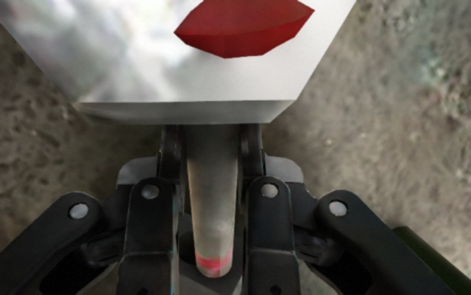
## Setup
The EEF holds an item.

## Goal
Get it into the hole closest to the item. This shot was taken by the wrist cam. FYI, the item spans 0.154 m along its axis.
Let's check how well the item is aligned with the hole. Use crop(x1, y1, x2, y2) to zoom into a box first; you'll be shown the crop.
crop(140, 125, 310, 295)
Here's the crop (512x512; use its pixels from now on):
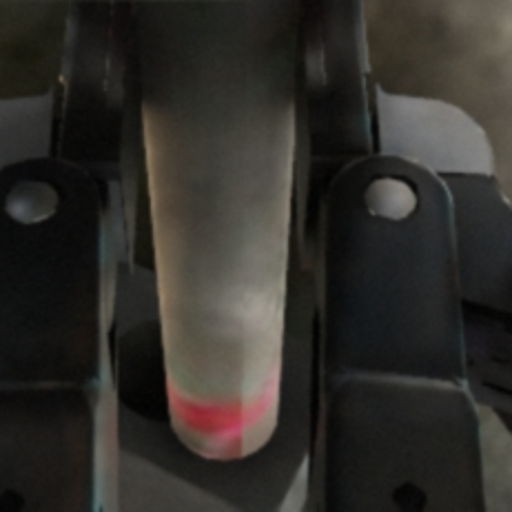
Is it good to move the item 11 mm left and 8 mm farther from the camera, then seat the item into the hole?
Not yet. Tilt the item's tail end 6° right, pivoting on its leading end. Then make that move, and guide it straight in.
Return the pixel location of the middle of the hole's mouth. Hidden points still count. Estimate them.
(168, 368)
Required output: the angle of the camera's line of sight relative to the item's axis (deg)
31°
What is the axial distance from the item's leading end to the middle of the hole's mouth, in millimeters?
1 mm
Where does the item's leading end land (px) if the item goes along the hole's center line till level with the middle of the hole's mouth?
(223, 414)
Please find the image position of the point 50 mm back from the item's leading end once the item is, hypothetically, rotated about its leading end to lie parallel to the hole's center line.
(254, 227)
